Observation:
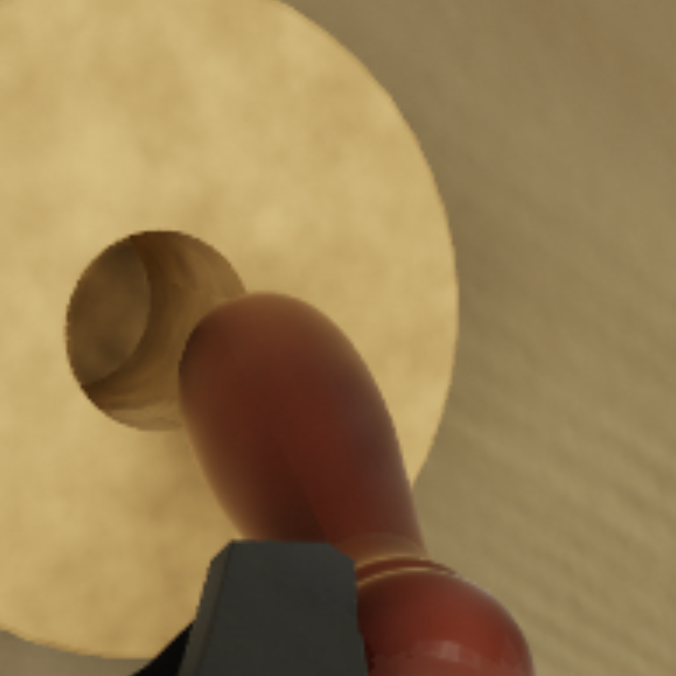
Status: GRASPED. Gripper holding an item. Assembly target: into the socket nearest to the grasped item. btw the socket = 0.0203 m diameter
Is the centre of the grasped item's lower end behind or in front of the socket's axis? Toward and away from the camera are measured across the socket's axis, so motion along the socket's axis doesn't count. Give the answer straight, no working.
behind

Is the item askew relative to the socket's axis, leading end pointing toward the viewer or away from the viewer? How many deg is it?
away, 6 degrees

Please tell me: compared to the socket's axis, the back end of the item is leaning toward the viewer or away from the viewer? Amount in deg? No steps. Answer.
toward, 6 degrees

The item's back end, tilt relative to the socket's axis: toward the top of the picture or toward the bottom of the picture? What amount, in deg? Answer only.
down, 17 degrees

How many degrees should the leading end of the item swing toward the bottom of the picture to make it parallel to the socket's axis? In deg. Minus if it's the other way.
17
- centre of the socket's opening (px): (161, 332)
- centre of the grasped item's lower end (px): (259, 367)
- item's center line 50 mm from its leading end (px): (372, 603)
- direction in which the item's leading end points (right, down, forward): [-0.23, -0.54, 0.81]
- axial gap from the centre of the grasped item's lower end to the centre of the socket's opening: 6.4 mm
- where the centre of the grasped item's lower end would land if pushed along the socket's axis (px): (236, 358)
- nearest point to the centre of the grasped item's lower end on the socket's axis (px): (182, 340)
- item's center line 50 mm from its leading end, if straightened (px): (499, 451)
